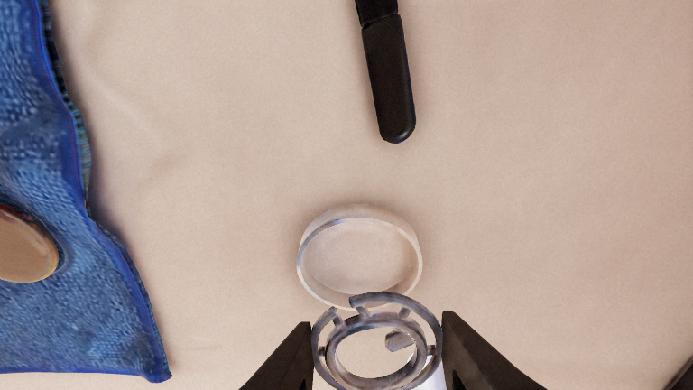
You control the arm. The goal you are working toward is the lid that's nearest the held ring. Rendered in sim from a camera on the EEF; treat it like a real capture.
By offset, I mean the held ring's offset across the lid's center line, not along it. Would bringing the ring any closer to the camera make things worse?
Yes
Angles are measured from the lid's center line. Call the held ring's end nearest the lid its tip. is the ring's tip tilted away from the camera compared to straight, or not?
yes
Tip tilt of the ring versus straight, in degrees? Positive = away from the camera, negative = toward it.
+8°
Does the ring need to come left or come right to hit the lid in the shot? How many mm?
Left, 4 mm
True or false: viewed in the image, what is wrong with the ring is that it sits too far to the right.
True
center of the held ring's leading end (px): (373, 344)
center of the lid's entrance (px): (359, 268)
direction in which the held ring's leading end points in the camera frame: [0.03, -0.42, 0.91]
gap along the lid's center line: 37 mm
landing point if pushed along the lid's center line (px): (369, 257)
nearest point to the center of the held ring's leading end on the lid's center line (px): (360, 356)
